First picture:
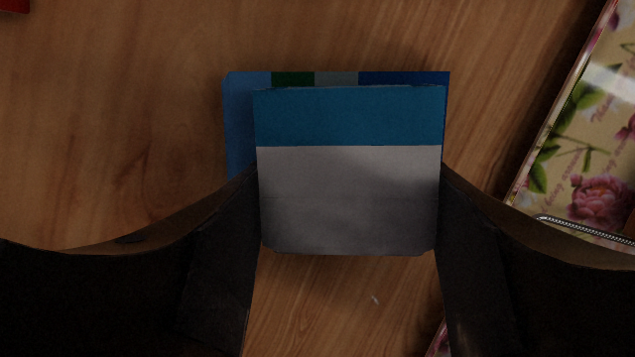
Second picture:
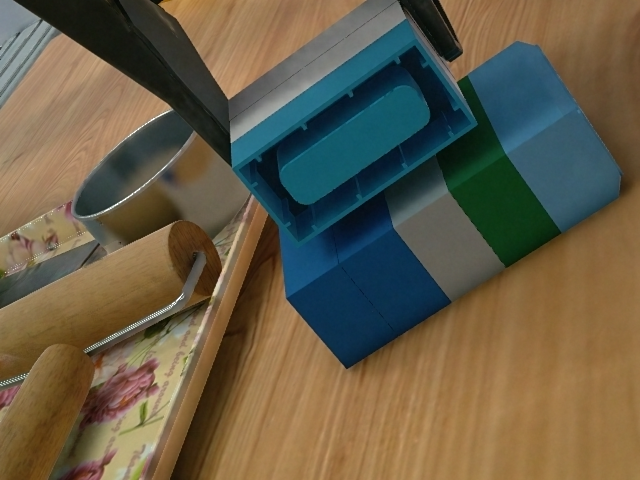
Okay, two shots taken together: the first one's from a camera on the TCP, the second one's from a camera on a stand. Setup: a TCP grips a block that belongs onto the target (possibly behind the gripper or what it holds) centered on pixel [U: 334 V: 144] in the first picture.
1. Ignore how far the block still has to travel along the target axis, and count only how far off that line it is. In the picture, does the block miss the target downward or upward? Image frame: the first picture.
It misses downward in the picture.
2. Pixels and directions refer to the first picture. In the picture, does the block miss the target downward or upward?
It misses downward in the picture.
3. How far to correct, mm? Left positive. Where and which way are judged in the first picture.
6.3 mm
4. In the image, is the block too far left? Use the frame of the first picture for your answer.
No
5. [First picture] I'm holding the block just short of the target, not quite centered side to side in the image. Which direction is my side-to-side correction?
Leftward.
